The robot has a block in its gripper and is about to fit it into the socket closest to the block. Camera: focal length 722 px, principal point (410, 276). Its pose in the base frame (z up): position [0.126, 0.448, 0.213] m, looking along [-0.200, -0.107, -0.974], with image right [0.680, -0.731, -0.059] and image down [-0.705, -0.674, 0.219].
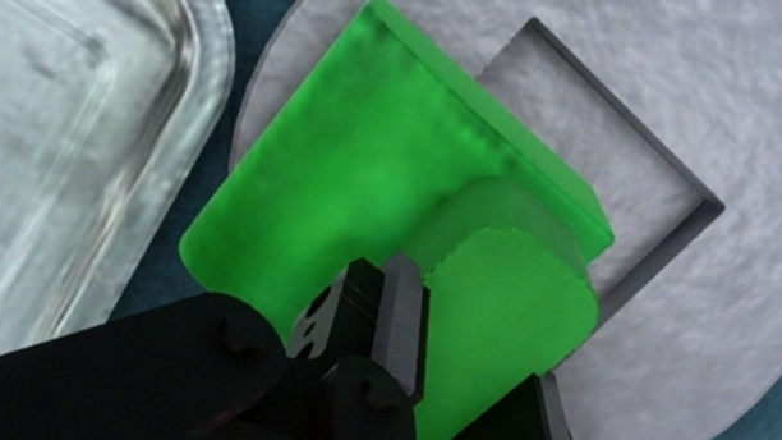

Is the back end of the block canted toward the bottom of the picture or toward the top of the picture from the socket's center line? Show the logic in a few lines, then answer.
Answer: Leading end at (392, 202)
30 mm back along its center line: (380, 263)
If it were straight, that would be at (378, 221)
The difference has a component of 43.5 px toward the bottom of the picture
At about 5.21 px/mm, that's 43.5 / 5.21 = 8.3 mm
Its back end leans asin(8.3 / 30) = 16° that way, so its leading end points toward the top of the picture
Answer: down
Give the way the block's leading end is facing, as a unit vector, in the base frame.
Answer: [0.20, 0.19, -0.96]
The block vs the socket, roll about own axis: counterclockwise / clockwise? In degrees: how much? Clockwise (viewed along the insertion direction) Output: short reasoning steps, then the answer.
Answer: Across its leading end, its midline runs from (280, 111) to (492, 283)
Matched to the socket, that would run from (282, 108) to (490, 285)
So it's rolled about 1° counterclockwise
Answer: counterclockwise, 1°
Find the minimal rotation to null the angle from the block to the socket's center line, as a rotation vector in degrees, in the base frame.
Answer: [-11, 12, 0]
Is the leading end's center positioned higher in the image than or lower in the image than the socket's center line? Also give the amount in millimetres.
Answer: higher, 5.5 mm
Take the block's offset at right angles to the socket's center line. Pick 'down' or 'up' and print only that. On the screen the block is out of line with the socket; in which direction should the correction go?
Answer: down
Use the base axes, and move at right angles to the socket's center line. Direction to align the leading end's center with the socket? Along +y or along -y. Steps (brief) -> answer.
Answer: Move right ≈ 33.4 mm, along [0.68, -0.73, 0.00]
Move toward the bottom of the picture ≈ 5.5 mm, along [-0.73, -0.68, 0.00]
y: 33.4 × -0.73 + 5.5 × -0.68 = -28.1 mm
Answer: -y
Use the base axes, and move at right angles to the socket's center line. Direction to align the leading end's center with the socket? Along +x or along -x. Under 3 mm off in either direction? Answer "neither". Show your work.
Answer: Move right ≈ 33.4 mm, along [0.68, -0.73, 0.00]
Move toward the bottom of the picture ≈ 5.5 mm, along [-0.73, -0.68, 0.00]
x: 33.4 × 0.68 + 5.5 × -0.73 = 18.7 mm
Answer: +x
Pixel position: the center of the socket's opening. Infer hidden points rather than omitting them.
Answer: (531, 216)
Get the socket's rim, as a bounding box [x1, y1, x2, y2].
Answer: [341, 13, 727, 396]
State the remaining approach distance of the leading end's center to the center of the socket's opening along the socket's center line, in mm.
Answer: Can't tell exactly when looking along the axis: roughly 9 to 29 mm. A side view would help.
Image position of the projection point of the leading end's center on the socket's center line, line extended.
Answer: (539, 227)
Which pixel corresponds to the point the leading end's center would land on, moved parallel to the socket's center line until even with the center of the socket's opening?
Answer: (398, 193)
